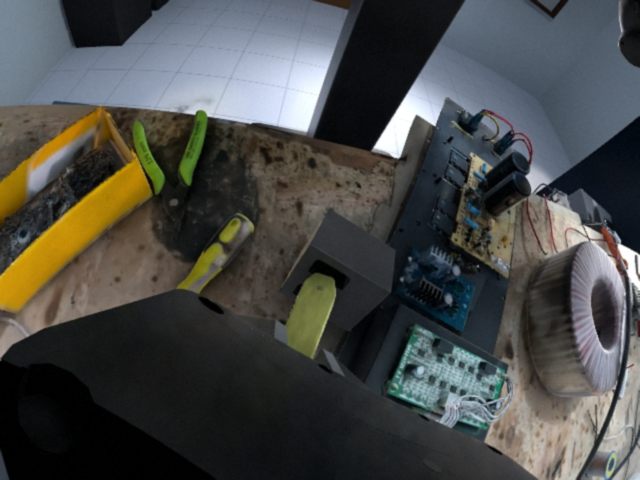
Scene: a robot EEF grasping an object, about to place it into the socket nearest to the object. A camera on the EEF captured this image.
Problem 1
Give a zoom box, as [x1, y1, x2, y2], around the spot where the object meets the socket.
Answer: [280, 230, 390, 340]
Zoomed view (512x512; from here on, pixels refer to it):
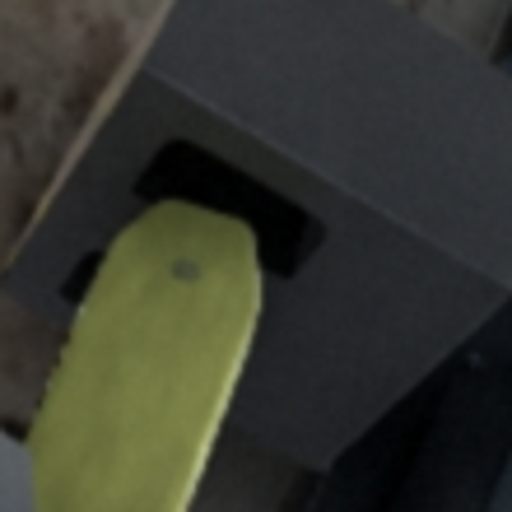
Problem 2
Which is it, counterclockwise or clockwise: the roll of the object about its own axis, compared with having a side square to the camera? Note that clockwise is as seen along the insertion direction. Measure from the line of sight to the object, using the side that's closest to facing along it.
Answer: Counterclockwise
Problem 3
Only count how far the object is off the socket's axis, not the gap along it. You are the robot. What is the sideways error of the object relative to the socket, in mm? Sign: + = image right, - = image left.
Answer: -3 mm
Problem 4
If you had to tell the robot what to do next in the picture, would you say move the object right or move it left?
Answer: I'd say move it right.
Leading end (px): (205, 226)
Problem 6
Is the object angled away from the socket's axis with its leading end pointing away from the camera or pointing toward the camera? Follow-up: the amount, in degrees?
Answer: Toward, 3°
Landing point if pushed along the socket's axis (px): (210, 213)
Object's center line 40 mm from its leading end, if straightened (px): (117, 442)
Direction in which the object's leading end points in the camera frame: [0.29, -0.57, 0.77]
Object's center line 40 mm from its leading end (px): (111, 450)
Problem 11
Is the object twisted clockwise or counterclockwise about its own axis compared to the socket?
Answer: Counterclockwise
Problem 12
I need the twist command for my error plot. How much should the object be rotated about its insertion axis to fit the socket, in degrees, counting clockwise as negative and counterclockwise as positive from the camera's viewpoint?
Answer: -19°
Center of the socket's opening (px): (231, 209)
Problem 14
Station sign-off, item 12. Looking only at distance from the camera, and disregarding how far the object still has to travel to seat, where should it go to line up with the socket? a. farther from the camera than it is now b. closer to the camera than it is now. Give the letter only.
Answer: b
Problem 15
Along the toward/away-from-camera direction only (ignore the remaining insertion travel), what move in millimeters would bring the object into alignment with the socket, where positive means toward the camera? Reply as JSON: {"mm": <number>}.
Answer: {"mm": 2}
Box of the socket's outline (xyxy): [135, 141, 324, 280]
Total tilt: 3°
